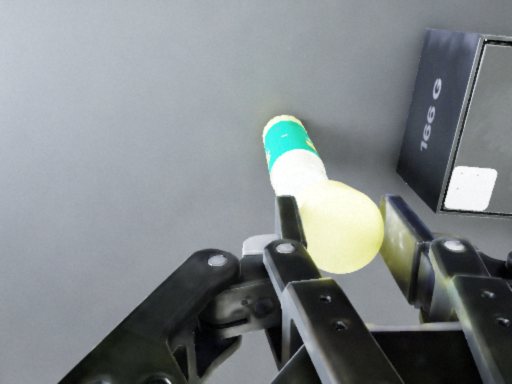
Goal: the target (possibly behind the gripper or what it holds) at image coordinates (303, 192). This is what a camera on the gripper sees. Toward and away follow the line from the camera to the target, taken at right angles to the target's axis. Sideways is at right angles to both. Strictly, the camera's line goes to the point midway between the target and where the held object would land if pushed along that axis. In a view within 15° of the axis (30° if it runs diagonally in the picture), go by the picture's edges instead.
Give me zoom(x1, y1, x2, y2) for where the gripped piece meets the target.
zoom(230, 110, 400, 280)
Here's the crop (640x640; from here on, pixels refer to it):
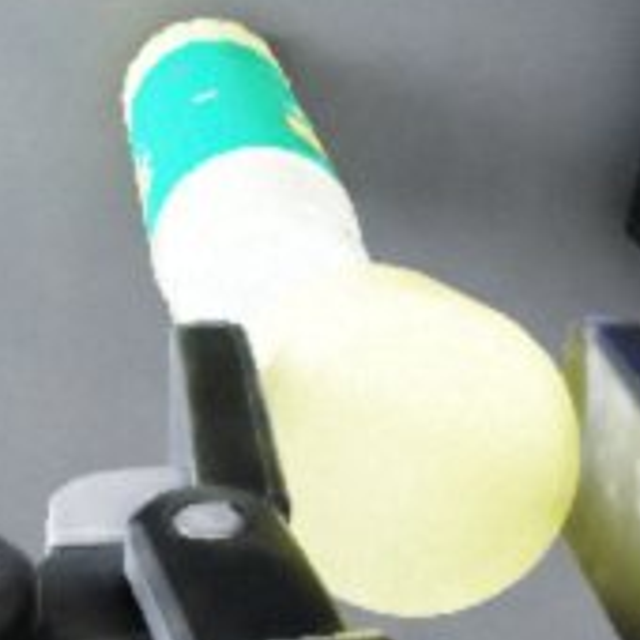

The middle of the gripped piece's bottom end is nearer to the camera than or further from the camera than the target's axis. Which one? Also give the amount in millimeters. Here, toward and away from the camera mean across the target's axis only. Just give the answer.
2 mm nearer

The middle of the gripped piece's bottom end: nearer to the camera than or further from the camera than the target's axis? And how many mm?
2 mm nearer

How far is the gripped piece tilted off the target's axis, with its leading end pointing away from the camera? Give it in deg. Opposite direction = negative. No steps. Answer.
+14.0

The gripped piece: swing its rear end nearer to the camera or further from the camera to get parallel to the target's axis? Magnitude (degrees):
14.0 deg further
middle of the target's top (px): (278, 311)
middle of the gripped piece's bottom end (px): (366, 406)
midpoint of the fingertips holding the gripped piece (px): (397, 409)
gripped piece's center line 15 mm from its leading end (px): (392, 431)
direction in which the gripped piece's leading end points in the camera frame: [-0.02, -0.11, 0.99]
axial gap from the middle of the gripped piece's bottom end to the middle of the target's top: 39 mm
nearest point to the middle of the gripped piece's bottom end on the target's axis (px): (323, 442)
